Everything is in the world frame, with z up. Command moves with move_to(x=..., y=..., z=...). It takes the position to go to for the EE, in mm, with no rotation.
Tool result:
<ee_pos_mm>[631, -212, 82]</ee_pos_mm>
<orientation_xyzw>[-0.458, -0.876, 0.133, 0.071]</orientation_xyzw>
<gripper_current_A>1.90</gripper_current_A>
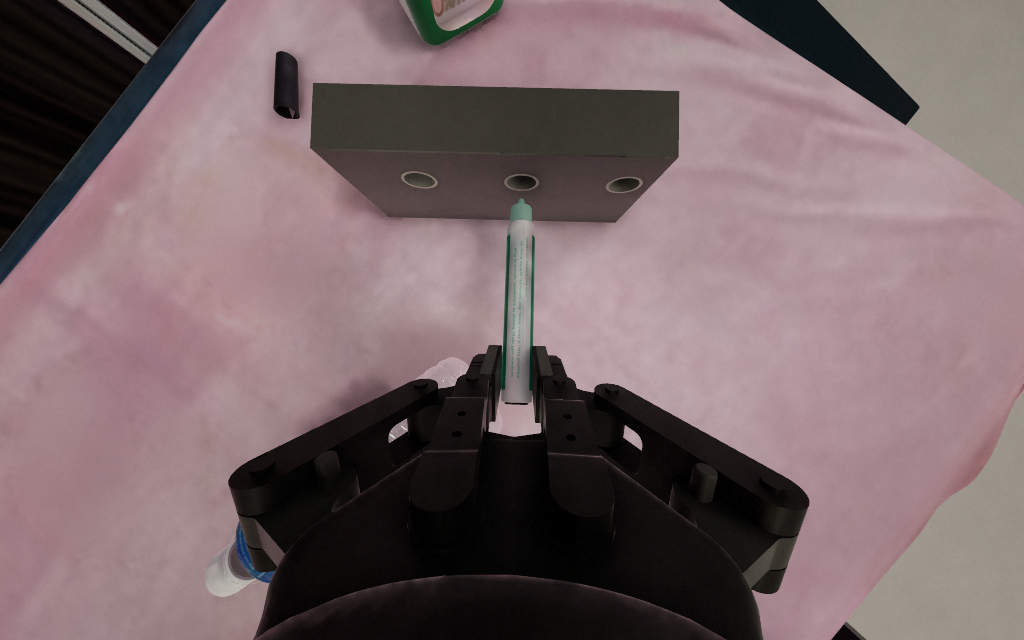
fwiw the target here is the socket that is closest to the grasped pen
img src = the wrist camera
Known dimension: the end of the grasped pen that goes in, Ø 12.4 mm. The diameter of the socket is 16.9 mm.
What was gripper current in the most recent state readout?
1.90 A
